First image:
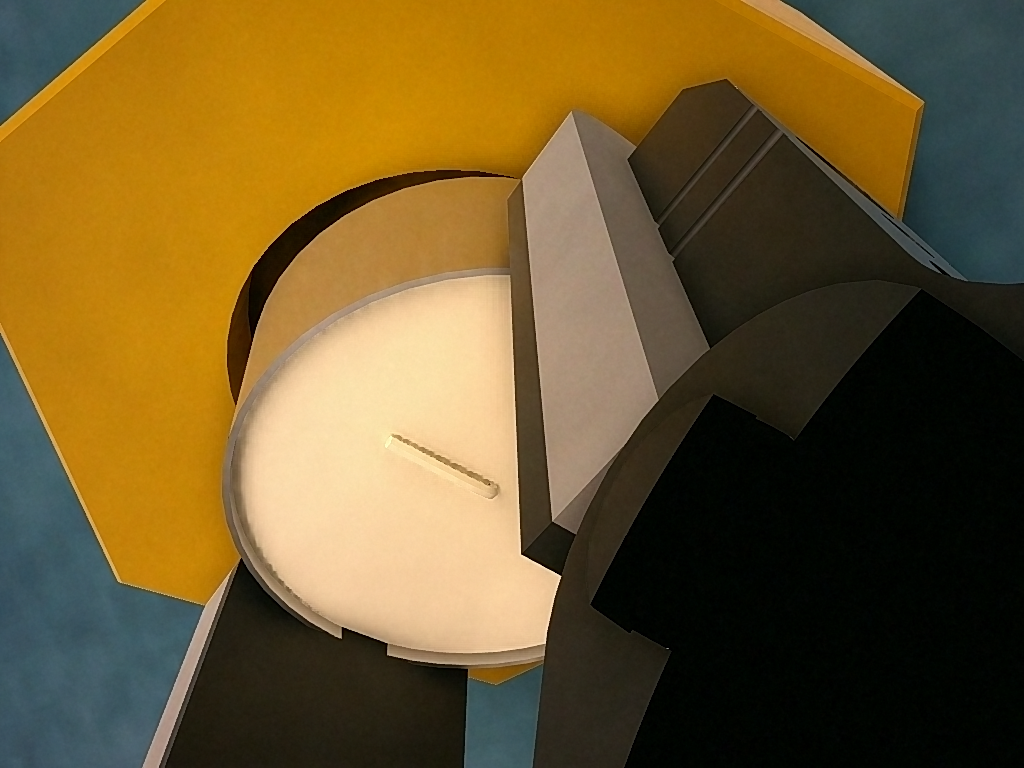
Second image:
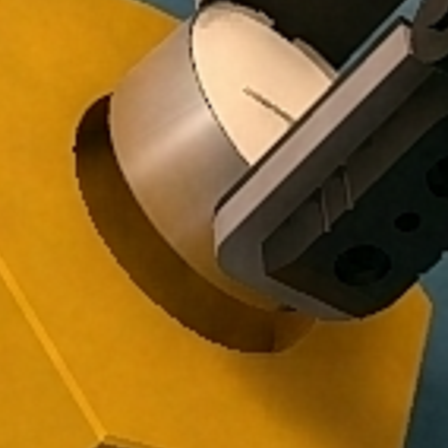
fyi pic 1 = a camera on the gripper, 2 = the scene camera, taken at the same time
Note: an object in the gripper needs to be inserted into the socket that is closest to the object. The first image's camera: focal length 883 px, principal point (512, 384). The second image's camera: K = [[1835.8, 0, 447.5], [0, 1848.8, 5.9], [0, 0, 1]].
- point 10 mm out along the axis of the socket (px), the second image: (252, 172)
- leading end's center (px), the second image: (218, 188)
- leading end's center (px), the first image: (478, 383)
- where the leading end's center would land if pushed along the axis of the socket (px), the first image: (477, 364)
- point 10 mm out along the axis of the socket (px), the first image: (454, 454)
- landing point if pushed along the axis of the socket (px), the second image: (203, 202)
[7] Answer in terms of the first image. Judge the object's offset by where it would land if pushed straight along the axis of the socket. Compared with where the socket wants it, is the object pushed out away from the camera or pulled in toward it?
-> Pulled in
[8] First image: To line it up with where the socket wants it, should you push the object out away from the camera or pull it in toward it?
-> Push out
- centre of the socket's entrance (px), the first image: (455, 384)
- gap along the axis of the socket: 3.1 mm
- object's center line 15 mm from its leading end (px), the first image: (493, 501)
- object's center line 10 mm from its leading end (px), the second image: (272, 143)
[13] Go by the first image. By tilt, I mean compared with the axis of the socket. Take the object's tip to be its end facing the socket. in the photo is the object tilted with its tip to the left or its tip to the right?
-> left
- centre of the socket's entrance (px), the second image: (202, 217)
